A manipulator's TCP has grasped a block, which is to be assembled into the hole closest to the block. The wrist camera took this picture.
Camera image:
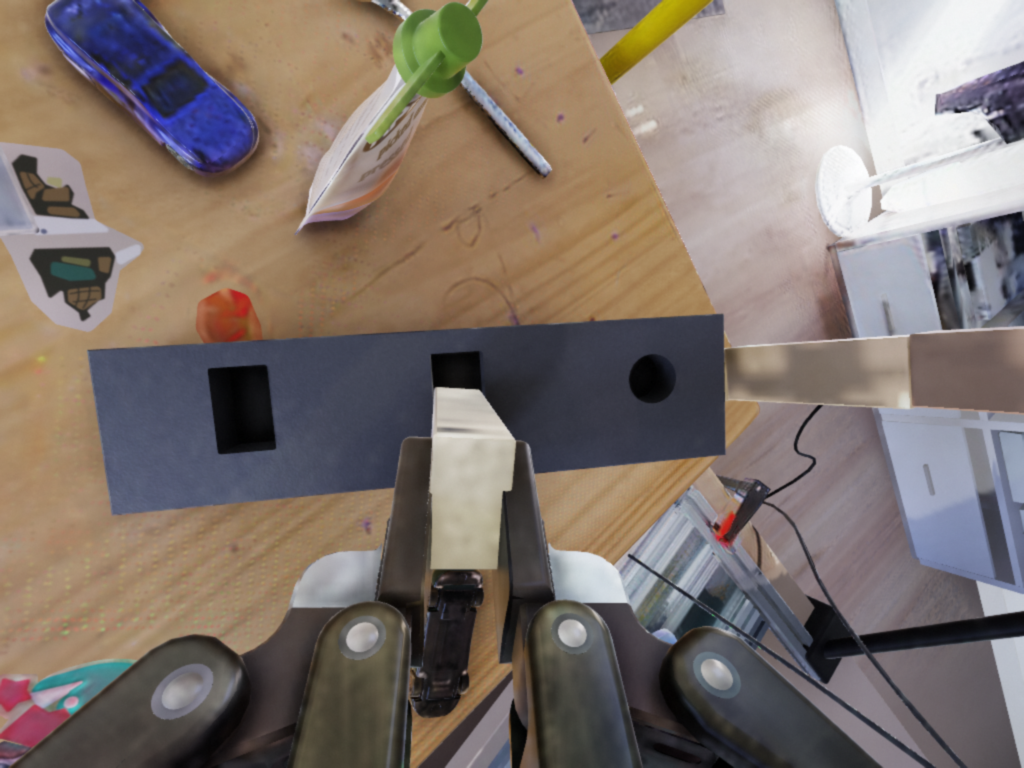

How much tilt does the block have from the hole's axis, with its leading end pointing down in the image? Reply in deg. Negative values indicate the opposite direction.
-1
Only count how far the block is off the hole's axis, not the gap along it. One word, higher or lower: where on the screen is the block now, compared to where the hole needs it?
lower
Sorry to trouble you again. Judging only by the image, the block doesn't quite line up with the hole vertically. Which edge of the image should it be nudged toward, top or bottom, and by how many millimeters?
Top, 10.1 mm
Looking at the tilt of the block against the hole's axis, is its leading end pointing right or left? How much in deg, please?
left, 1°
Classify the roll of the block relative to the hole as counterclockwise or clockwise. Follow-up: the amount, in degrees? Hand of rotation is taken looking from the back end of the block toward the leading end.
clockwise, 8°
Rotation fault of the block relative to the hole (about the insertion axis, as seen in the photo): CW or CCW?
CW
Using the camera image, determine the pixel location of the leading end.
(455, 425)
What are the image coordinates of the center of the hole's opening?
(459, 393)
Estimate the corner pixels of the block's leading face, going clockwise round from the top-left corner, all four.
(434, 386), (480, 389), (474, 462), (429, 461)
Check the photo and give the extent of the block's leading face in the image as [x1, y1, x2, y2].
[429, 386, 480, 462]
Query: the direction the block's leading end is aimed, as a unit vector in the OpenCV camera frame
[-0.16, -0.12, 0.98]
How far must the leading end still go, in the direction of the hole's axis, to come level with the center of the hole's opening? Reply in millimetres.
Can't tell exactly when looking along the axis: roughly 2 to 20 mm. A look from the side would settle it.
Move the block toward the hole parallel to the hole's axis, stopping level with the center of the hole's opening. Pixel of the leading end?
(454, 422)
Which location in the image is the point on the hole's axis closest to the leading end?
(459, 395)
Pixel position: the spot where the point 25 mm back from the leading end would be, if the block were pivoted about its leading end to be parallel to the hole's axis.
(457, 441)
